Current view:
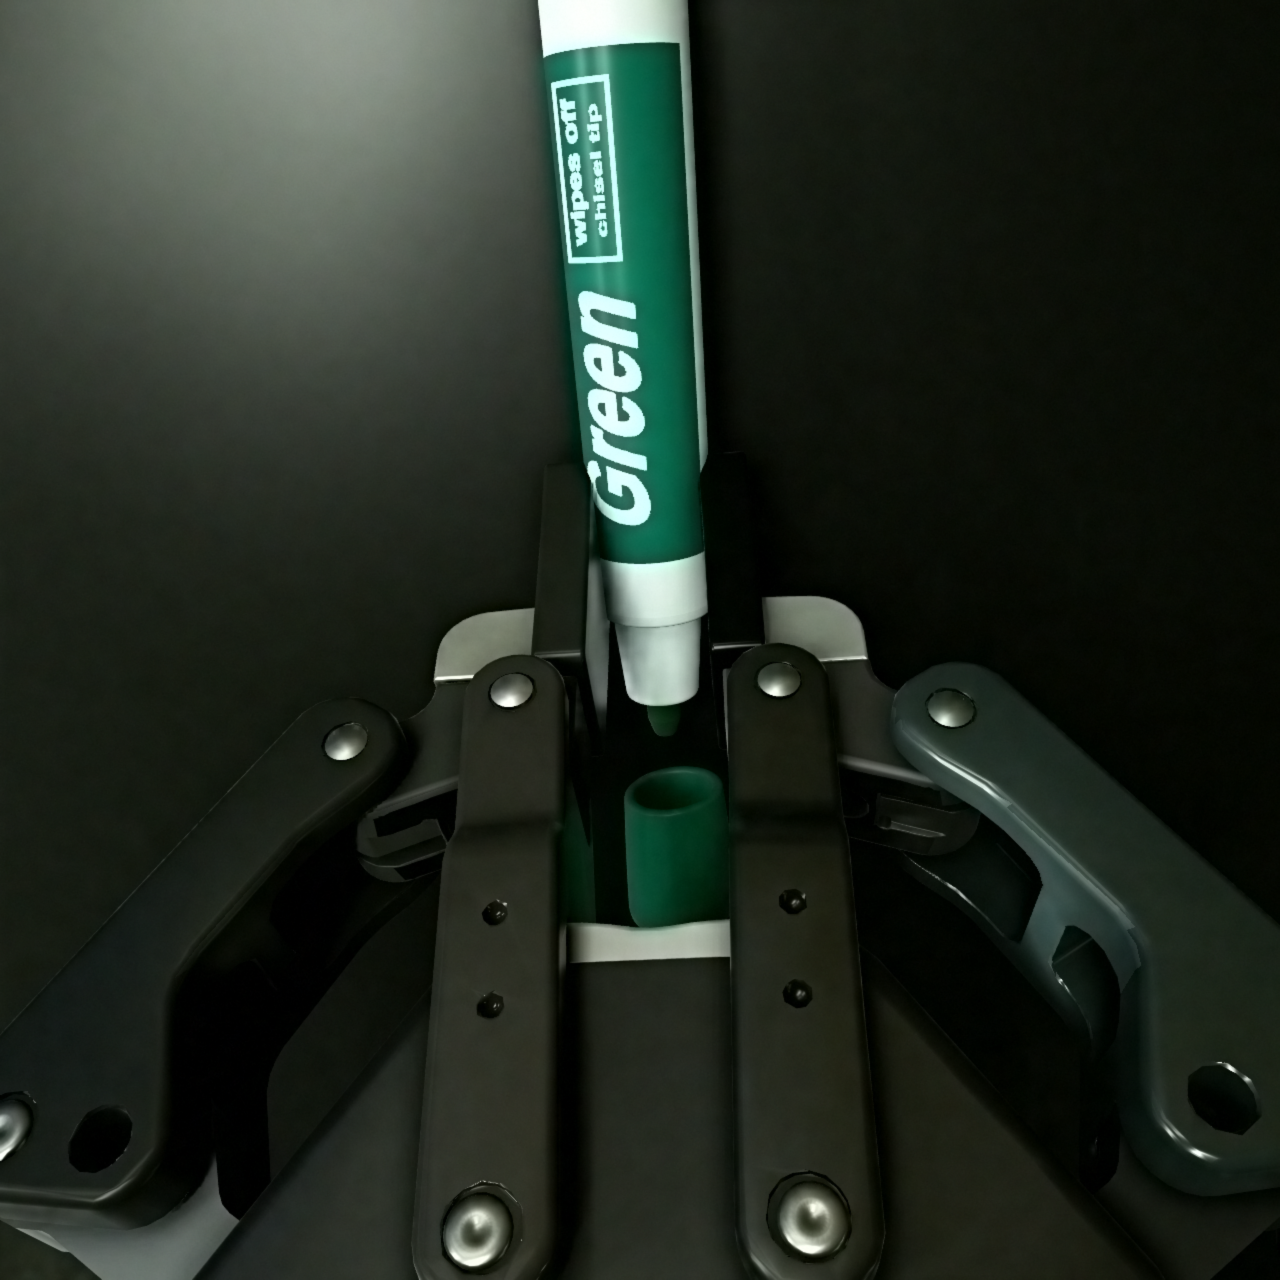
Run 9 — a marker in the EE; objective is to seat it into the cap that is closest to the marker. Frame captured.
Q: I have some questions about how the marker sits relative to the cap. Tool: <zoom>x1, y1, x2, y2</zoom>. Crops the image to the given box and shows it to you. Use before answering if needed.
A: <zoom>480, 460, 890, 870</zoom>
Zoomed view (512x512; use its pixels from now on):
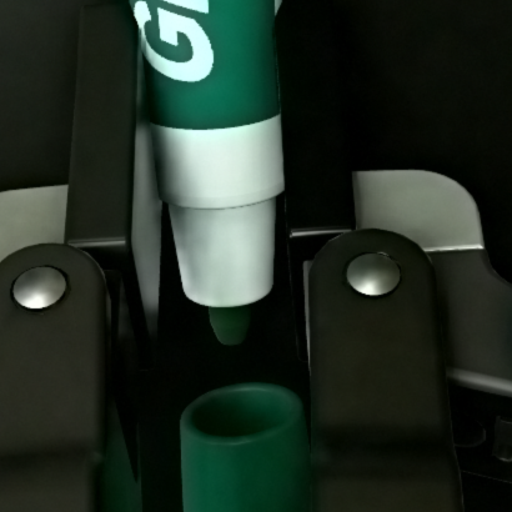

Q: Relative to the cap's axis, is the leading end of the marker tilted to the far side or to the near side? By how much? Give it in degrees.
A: 1 degree to the far side

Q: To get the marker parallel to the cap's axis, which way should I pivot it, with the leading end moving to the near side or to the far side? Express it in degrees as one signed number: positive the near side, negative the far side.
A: +1

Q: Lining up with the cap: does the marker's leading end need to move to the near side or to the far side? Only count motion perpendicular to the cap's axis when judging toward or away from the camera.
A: far side

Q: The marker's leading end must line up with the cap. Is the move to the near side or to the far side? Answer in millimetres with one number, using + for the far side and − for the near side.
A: +3.2

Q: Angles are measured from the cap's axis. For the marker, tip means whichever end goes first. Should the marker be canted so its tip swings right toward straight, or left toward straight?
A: Right

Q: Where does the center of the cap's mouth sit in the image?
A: (240, 411)

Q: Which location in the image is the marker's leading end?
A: (232, 340)

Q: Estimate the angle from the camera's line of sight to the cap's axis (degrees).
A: 61

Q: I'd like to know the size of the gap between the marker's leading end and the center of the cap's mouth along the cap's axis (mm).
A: 11.7

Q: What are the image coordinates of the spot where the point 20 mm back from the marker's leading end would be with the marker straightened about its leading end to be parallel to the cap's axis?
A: (209, 191)

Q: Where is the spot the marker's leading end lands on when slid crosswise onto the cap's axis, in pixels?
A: (228, 330)

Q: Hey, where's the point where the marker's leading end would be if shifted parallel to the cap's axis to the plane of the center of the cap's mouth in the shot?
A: (244, 422)
